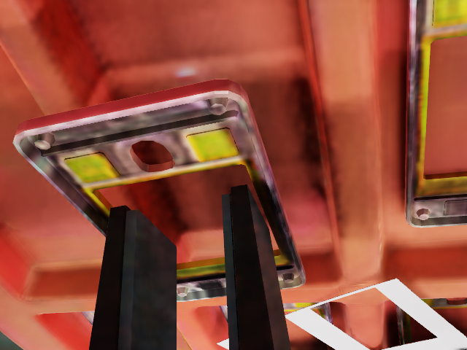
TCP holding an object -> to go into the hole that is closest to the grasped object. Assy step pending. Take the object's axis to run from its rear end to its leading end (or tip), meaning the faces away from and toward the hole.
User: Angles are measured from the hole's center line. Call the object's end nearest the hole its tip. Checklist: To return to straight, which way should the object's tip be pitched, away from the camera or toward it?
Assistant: The tip should be pitched 7.7° away from the camera.
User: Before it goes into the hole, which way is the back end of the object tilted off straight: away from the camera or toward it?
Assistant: The back end is tilted 7.7° away from the camera.
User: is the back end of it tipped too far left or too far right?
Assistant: right
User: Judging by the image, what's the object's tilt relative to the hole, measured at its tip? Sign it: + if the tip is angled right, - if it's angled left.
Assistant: -9.2°
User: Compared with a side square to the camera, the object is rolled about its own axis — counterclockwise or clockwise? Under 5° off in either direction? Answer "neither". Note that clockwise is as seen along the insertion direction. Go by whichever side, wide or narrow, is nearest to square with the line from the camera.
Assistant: Counterclockwise
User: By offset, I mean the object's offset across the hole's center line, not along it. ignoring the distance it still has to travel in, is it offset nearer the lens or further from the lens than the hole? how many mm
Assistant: further from the lens, 3.2 mm
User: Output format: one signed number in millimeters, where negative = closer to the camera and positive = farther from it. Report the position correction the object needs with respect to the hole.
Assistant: -3.2
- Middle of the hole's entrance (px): (218, 170)
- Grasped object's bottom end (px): (195, 216)
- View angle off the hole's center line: 45.2°
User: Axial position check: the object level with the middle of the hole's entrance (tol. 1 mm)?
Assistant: No
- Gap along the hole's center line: 16.0 mm
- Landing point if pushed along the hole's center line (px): (204, 175)
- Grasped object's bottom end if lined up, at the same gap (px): (210, 211)
